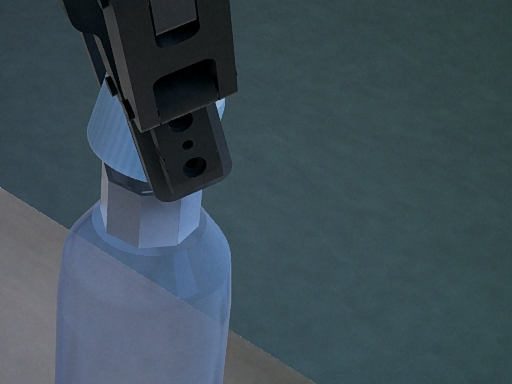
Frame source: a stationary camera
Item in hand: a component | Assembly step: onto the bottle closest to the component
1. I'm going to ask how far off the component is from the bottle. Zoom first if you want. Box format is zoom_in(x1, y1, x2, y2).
zoom_in(50, 50, 290, 290)
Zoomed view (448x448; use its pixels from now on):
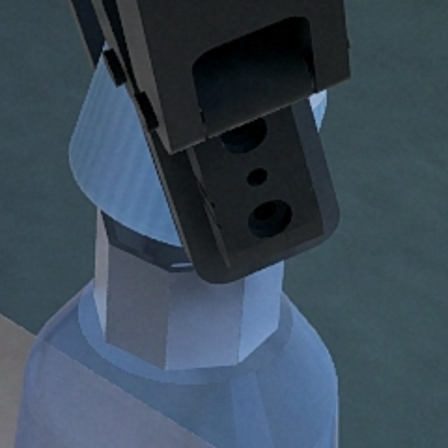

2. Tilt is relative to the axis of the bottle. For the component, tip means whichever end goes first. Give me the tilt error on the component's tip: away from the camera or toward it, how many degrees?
Toward the camera, 4°

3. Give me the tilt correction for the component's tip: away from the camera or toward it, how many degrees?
Away from the camera, 4°

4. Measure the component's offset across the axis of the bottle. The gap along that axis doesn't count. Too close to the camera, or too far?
Too close.

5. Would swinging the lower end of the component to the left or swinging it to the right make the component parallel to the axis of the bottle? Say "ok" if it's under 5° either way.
Right

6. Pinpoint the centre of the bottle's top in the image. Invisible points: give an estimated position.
(192, 215)

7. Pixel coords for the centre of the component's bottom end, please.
(179, 184)

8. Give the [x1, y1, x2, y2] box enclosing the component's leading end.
[67, 118, 290, 254]

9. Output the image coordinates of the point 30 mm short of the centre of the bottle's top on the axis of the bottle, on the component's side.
(203, 46)

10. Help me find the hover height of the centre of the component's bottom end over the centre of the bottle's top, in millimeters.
7 mm

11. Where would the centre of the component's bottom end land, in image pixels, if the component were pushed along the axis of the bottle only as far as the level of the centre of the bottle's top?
(177, 219)
